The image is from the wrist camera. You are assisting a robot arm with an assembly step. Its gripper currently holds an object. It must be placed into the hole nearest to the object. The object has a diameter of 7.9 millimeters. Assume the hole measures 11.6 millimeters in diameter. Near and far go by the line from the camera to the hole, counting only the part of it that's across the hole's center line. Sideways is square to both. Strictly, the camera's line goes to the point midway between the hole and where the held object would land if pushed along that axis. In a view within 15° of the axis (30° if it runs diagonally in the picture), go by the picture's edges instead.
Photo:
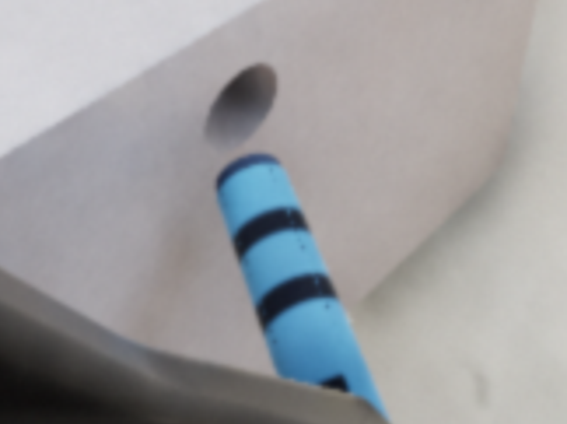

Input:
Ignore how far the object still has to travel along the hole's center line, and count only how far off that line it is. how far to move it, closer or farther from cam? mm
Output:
farther, 1.7 mm
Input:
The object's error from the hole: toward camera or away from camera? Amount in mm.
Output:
Toward camera, 1.7 mm.
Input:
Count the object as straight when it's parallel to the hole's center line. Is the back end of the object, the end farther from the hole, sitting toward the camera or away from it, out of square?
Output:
Toward the camera
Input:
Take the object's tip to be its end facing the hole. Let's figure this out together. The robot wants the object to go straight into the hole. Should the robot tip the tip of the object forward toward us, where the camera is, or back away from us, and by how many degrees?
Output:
Forward toward us, 7 degrees.
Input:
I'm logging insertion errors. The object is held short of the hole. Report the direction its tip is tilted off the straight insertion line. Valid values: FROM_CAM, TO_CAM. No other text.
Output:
FROM_CAM
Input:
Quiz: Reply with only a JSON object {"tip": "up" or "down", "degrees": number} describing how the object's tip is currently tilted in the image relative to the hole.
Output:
{"tip": "up", "degrees": 24}
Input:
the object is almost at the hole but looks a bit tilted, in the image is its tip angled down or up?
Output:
its tip is angled up.
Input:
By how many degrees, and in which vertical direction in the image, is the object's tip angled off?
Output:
24° up
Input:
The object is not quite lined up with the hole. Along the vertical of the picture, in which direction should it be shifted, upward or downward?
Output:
Upward
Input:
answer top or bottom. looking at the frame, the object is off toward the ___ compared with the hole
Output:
bottom
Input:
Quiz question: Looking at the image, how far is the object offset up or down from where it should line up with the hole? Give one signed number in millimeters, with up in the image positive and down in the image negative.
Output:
-5.0 mm
